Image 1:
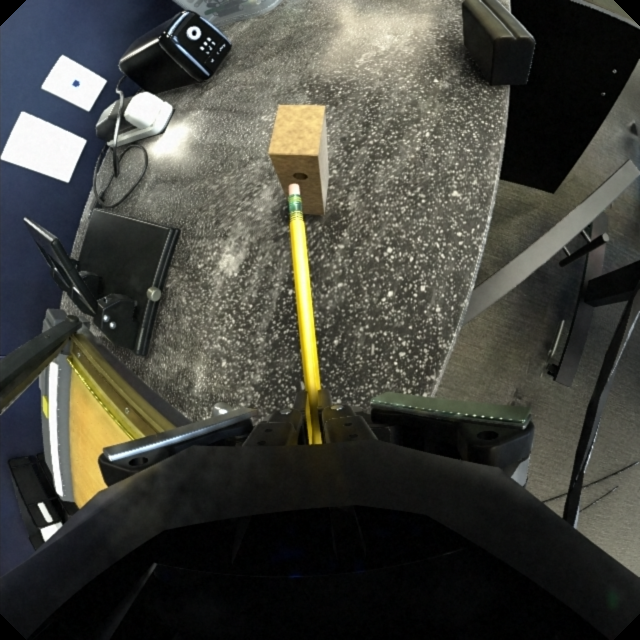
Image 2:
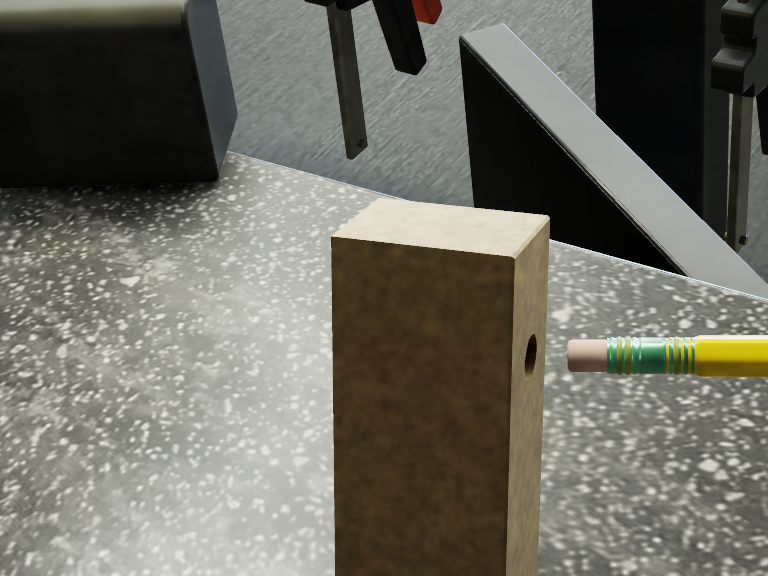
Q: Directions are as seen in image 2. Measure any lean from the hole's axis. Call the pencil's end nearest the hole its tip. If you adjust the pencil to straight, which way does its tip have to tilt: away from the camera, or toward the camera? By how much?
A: Away from the camera, 10.0 degrees
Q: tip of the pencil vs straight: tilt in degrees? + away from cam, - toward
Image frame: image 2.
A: -10.0°
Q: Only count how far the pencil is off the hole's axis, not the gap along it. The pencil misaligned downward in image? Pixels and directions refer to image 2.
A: No
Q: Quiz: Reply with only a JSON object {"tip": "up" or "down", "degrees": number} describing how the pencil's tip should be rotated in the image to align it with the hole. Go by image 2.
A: {"tip": "up", "degrees": 7.5}
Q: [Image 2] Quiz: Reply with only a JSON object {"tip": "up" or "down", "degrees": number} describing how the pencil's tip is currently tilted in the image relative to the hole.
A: {"tip": "down", "degrees": 7.5}
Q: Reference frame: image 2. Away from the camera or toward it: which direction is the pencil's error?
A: Toward the camera.
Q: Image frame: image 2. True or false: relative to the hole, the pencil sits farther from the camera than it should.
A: False
